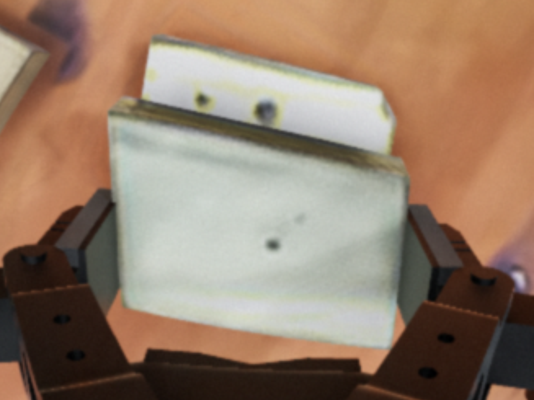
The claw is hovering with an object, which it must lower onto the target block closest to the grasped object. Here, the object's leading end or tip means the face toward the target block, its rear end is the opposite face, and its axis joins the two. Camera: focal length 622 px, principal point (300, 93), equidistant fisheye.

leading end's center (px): (259, 218)
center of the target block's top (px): (263, 136)
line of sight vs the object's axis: 20 deg
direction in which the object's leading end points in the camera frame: [-0.04, -0.15, 0.99]
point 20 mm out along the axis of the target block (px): (261, 144)
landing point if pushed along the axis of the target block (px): (260, 212)

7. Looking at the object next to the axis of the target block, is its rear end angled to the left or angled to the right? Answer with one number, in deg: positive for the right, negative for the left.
1

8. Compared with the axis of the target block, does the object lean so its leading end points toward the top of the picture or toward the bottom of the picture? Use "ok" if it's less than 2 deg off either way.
up

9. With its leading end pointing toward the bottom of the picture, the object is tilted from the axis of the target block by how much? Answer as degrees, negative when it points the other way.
-7

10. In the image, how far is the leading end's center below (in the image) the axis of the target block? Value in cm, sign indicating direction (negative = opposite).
2.0

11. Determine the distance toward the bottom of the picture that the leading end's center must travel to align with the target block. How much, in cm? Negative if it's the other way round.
-2.0

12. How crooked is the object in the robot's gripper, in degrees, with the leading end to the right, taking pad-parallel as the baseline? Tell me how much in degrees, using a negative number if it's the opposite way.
0
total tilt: 7 deg
